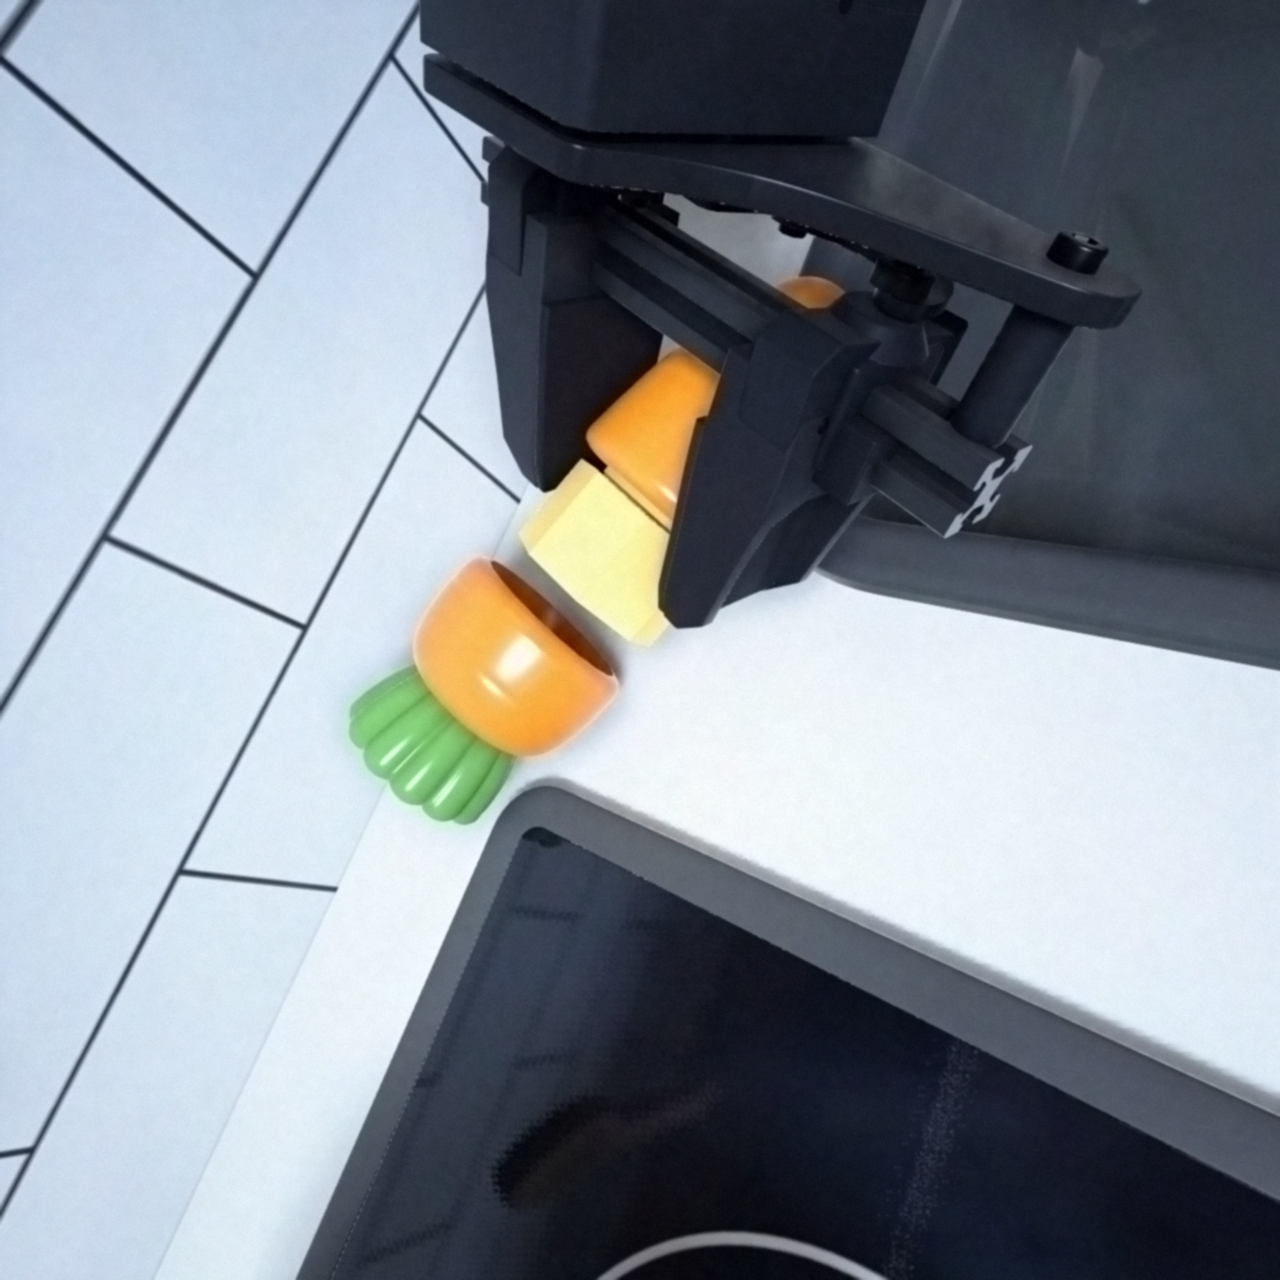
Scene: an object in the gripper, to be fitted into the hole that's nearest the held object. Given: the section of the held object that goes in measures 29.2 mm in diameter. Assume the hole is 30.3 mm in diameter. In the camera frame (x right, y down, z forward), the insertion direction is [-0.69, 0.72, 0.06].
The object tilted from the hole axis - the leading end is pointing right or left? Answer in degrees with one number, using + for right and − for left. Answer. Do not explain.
3
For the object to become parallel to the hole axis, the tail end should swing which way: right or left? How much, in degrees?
Right, 3°
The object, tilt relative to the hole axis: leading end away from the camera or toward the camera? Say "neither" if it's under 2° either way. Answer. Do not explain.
Away
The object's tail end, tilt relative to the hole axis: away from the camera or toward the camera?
Toward
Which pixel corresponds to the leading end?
(584, 590)
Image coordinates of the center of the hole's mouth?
(553, 618)
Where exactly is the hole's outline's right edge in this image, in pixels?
(613, 676)
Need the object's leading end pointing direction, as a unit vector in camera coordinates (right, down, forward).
[-0.66, 0.74, 0.14]
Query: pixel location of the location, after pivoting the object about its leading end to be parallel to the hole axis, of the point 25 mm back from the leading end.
(679, 491)
